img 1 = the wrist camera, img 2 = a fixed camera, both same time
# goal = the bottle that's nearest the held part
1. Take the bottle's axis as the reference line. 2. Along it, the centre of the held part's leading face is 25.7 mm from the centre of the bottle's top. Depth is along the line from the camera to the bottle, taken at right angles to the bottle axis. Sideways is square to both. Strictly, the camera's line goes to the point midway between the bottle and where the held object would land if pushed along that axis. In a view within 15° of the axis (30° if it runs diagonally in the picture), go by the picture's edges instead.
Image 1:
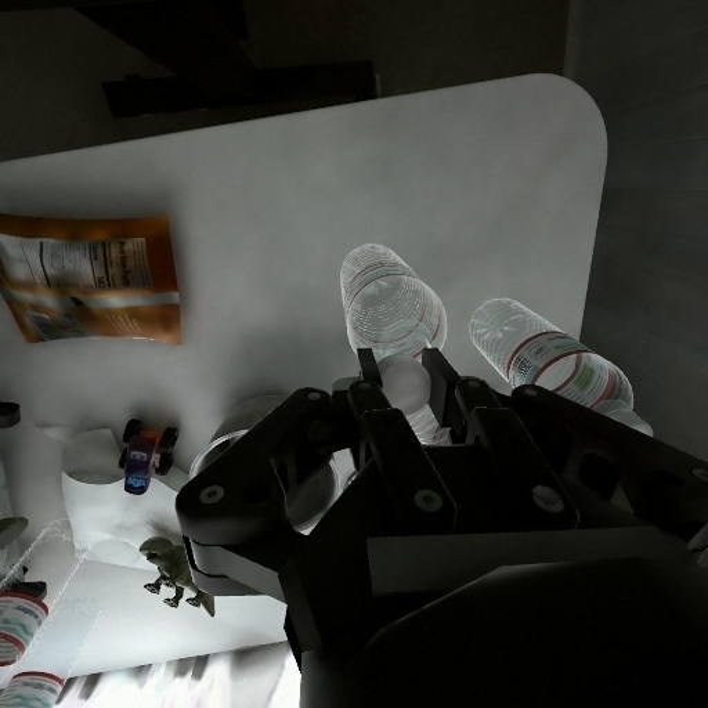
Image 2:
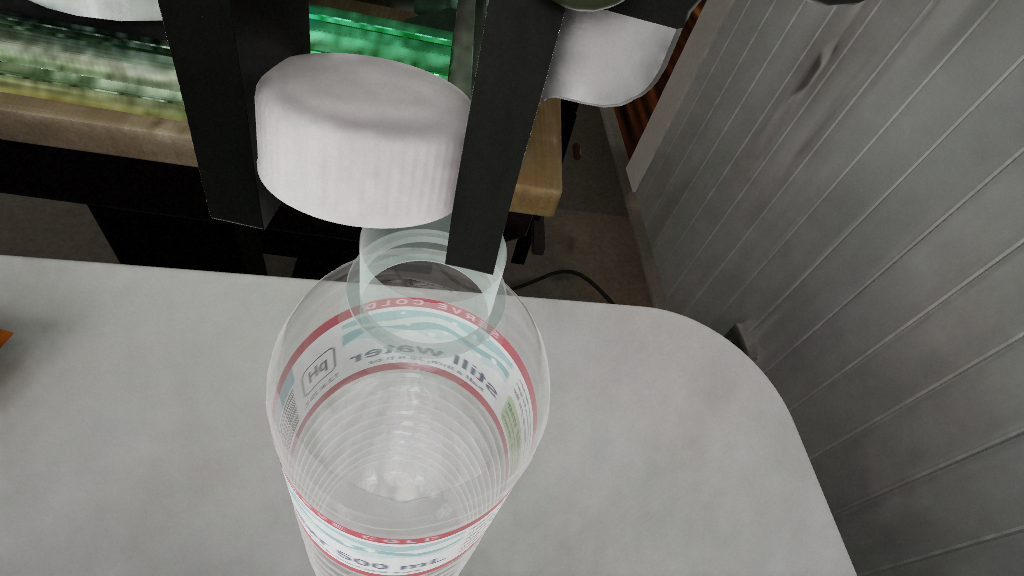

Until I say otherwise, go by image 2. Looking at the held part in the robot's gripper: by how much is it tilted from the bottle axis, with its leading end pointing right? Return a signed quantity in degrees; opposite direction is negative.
-2

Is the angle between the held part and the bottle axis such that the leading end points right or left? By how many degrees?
2° left

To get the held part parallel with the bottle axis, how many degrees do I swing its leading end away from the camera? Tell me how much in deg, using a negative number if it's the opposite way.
12

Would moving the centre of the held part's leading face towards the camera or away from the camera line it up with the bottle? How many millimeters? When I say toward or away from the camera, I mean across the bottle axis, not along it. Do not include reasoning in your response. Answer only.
1 mm away

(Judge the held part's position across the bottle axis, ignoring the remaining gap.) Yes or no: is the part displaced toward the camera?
Yes

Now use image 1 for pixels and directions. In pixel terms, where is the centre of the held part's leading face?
(398, 381)

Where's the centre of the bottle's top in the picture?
(408, 352)

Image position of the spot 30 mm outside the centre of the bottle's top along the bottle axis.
(422, 380)

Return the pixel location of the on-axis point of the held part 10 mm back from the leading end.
(402, 389)

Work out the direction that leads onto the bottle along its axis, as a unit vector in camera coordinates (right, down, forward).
[-0.08, -0.44, 0.89]

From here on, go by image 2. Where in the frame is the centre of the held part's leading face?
(368, 170)

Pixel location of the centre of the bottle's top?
(429, 286)

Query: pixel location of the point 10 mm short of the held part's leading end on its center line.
(373, 99)

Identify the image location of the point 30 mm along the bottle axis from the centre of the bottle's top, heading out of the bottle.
(450, 151)

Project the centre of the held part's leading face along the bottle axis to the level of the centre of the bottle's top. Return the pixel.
(366, 285)

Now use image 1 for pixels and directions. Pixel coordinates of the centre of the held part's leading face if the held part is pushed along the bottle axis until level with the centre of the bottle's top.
(389, 357)

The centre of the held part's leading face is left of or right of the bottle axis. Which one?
left
